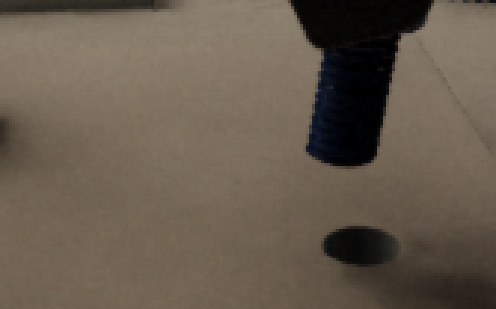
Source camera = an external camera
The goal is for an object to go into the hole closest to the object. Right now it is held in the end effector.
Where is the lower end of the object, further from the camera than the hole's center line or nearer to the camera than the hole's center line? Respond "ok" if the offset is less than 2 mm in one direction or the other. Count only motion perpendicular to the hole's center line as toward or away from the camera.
ok

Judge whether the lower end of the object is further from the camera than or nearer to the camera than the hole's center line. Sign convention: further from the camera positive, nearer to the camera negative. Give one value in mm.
-0.7

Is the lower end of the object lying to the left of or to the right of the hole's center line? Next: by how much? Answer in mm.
Left, 2.7 mm

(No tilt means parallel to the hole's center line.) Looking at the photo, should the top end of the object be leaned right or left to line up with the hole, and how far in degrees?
Left, 8°

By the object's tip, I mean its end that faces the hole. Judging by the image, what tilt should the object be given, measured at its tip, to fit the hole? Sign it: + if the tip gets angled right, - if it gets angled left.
8°
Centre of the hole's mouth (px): (361, 244)
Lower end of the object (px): (341, 151)
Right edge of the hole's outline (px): (400, 246)
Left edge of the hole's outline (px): (322, 243)
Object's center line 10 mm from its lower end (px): (355, 72)
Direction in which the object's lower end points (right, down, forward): [-0.13, 0.89, 0.44]
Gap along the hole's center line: 12.5 mm
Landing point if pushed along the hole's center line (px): (339, 247)
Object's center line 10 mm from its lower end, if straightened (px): (343, 70)
